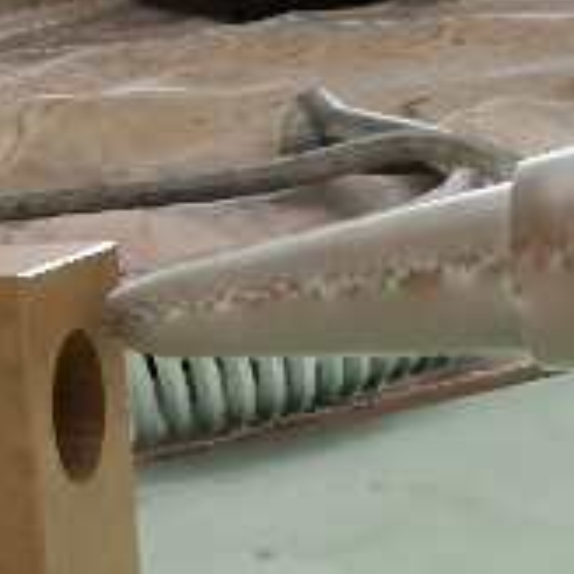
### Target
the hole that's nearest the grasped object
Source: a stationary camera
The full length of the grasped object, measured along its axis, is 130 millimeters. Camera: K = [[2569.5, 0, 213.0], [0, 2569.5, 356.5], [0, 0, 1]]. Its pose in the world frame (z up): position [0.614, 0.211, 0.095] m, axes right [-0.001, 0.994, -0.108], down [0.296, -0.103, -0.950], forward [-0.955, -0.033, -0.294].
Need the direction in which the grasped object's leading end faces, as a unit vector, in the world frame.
[-0.27, -0.96, -0.11]
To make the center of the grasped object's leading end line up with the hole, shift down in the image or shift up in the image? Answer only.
Down
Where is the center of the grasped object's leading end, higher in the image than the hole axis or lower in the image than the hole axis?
Higher
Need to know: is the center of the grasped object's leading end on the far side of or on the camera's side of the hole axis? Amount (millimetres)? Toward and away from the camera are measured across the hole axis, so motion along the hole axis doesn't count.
Far side, 6.1 mm
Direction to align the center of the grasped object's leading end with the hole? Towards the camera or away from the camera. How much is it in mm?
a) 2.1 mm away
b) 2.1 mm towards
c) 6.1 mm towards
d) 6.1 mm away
c
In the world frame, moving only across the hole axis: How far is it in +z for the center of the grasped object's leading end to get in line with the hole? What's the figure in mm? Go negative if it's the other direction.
-4.9
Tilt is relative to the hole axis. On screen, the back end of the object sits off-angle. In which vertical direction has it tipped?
Up
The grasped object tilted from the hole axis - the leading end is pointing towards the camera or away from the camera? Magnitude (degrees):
Away, 3°
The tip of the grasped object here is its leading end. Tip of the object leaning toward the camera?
No
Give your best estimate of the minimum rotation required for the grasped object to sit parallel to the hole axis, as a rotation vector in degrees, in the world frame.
[-6, 2, 2]
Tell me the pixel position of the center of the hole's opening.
[79, 407]
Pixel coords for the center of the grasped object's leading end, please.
[118, 320]
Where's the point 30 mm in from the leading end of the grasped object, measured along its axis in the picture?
[468, 272]
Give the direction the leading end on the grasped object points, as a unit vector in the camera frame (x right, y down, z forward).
[-0.94, 0.12, 0.32]
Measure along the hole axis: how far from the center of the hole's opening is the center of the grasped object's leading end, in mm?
1.5 mm
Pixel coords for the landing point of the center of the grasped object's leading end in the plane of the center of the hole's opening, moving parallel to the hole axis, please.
[100, 320]
